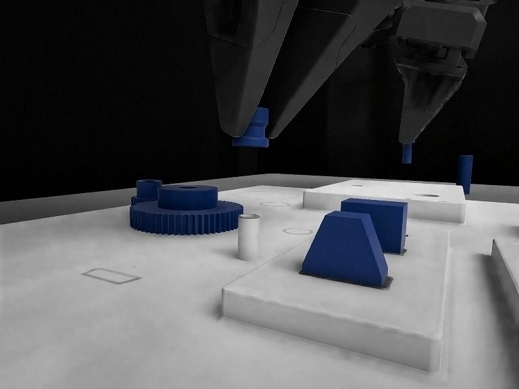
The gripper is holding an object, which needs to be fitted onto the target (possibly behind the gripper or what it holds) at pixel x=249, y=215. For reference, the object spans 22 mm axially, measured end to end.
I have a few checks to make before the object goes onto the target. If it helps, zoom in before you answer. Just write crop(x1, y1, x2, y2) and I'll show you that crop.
crop(180, 110, 330, 260)
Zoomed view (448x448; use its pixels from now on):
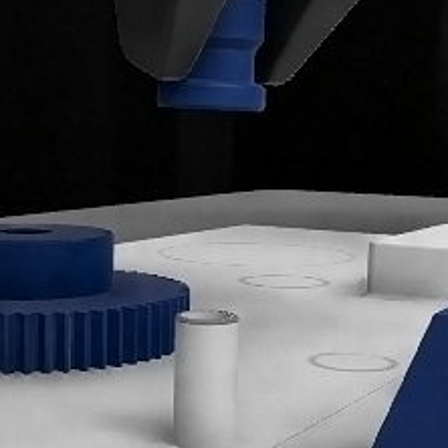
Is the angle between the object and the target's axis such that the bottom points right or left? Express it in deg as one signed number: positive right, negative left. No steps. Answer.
-1.2
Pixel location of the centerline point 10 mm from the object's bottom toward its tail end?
(213, 33)
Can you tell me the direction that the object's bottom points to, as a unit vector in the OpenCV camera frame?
[-0.05, 0.99, 0.13]
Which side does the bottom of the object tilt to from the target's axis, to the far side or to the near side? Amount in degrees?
far side, 0.8°
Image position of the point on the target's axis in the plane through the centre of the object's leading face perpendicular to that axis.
(211, 108)
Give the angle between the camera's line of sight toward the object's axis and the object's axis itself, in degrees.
89.8°
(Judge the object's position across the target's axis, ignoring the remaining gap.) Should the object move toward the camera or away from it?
toward
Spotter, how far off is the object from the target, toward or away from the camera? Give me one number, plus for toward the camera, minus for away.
-8.5 mm
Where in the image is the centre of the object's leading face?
(210, 109)
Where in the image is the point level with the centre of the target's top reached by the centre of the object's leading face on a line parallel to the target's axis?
(206, 304)
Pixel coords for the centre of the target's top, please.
(207, 315)
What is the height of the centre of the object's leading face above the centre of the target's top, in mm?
26.6 mm
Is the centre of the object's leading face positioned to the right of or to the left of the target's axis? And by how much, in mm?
left, 0.1 mm
